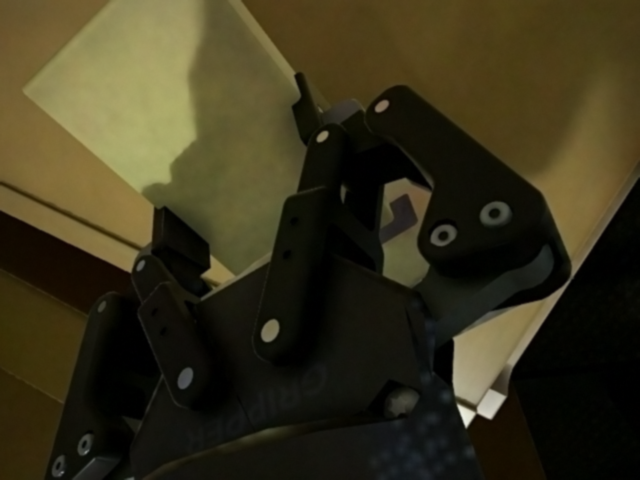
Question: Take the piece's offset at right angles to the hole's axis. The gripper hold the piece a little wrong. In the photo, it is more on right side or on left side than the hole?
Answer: Left side
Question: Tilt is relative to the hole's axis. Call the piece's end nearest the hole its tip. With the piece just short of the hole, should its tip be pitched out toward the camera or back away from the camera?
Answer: Out toward the camera
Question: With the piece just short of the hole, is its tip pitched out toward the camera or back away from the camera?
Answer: Back away from the camera
